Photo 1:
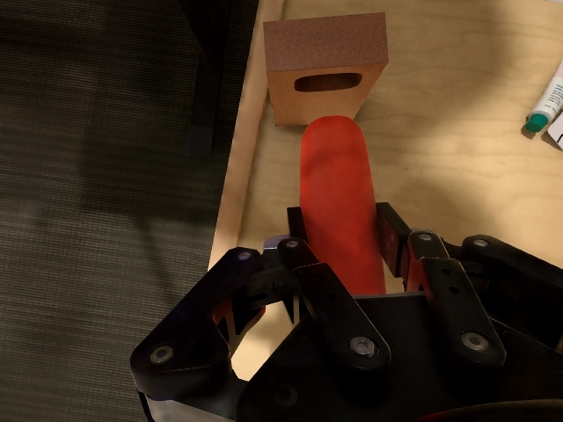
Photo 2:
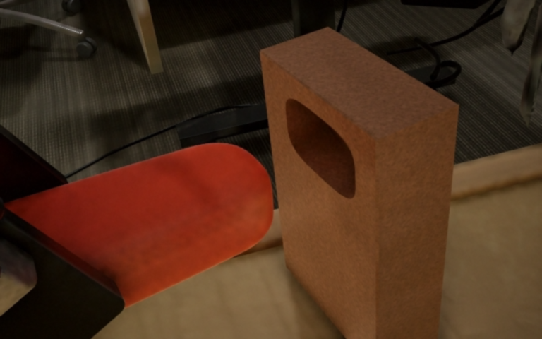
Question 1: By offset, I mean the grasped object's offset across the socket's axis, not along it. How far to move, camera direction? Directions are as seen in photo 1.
2.7 mm toward the camera.
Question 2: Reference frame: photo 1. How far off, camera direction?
2.7 mm too far from the camera.
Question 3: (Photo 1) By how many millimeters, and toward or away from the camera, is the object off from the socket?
2.7 mm away from the camera.
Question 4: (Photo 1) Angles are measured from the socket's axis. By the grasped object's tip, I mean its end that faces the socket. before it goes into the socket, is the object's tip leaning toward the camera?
no
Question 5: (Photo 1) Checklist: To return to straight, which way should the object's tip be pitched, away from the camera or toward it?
The tip should be pitched 2.9° toward the camera.
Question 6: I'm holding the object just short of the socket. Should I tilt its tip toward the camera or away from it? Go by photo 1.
Toward the camera.
